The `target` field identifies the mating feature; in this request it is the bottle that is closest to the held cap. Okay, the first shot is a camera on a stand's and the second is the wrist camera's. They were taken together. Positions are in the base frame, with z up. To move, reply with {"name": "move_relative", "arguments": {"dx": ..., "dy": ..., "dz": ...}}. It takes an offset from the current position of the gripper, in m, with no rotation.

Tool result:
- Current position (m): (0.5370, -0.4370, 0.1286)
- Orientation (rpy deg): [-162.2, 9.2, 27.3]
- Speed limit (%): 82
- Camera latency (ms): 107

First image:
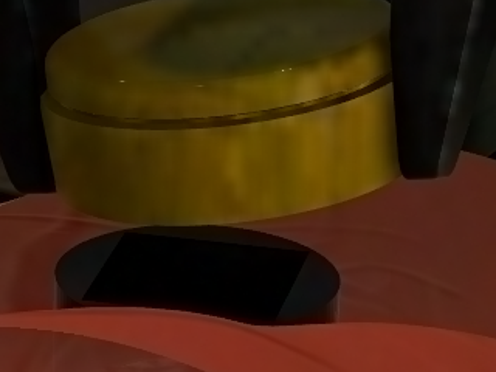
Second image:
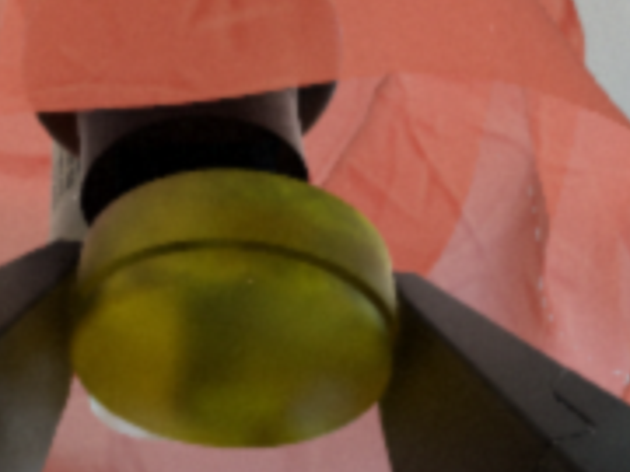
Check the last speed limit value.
82%

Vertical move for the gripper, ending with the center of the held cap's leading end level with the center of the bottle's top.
{"name": "move_relative", "arguments": {"dx": 0.0000, "dy": 0.0000, "dz": -0.0133}}
